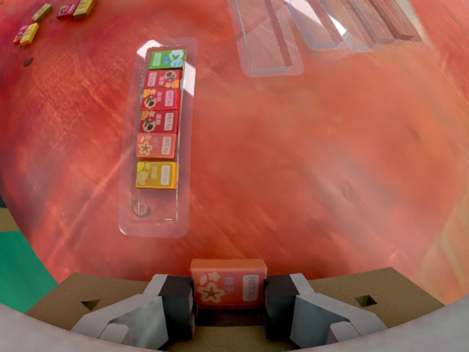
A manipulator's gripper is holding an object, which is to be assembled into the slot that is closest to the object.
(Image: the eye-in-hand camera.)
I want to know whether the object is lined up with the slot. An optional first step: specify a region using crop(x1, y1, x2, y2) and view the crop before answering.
crop(170, 192, 330, 352)
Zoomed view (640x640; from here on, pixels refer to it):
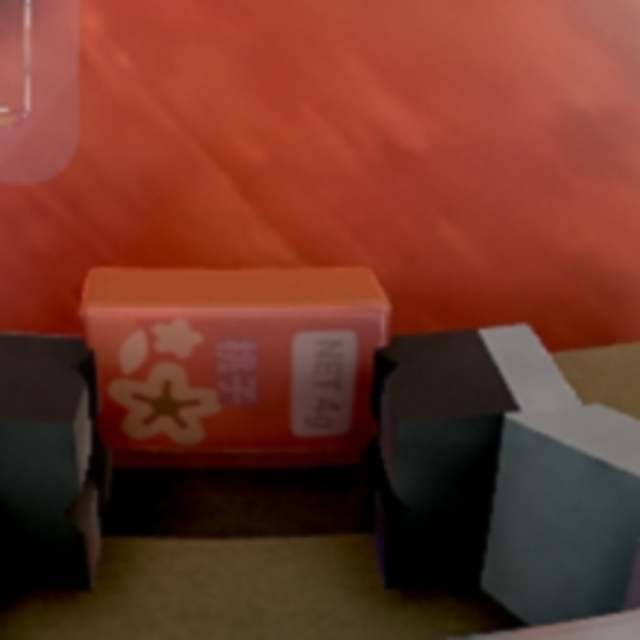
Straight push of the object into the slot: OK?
No. Swing the object's back end 6° away from the camera, pivoting on its leading end. Then slide it straight in.
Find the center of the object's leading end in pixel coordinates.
(235, 439)
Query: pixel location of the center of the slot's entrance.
(234, 501)
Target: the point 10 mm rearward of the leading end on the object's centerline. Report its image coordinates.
(234, 357)
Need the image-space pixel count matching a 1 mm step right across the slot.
10.3
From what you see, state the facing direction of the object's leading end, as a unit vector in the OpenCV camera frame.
[0.00, 0.98, 0.19]
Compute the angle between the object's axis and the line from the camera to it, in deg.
49°
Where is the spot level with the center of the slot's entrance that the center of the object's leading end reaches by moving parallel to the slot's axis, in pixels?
(236, 500)
